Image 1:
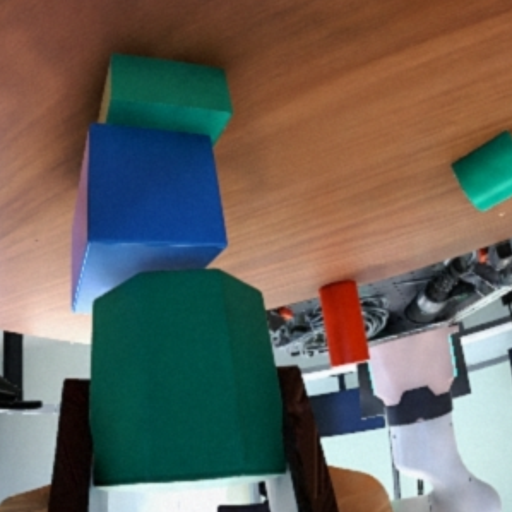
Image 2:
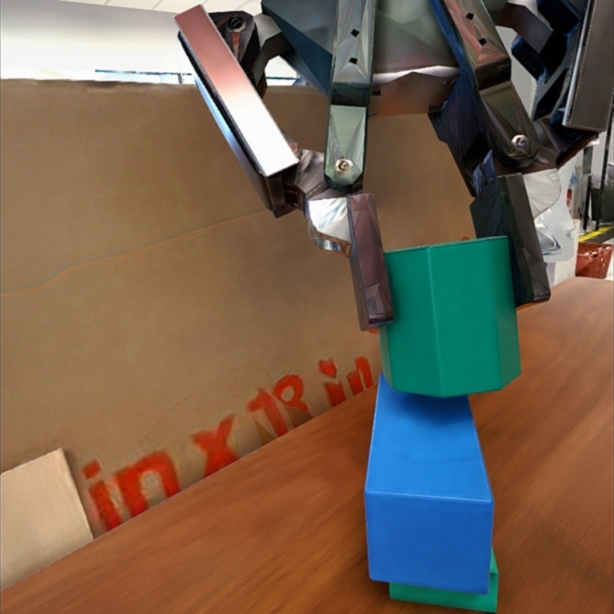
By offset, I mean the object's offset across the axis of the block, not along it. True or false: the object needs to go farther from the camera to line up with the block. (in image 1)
True
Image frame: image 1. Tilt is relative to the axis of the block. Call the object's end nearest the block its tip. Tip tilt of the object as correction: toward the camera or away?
As correction, the tip should be tilted 14° toward the camera.
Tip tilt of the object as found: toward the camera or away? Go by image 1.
As found, the tip is tilted 14° away from the camera.
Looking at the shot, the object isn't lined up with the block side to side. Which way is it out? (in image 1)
Right
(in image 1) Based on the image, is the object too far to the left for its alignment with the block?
No
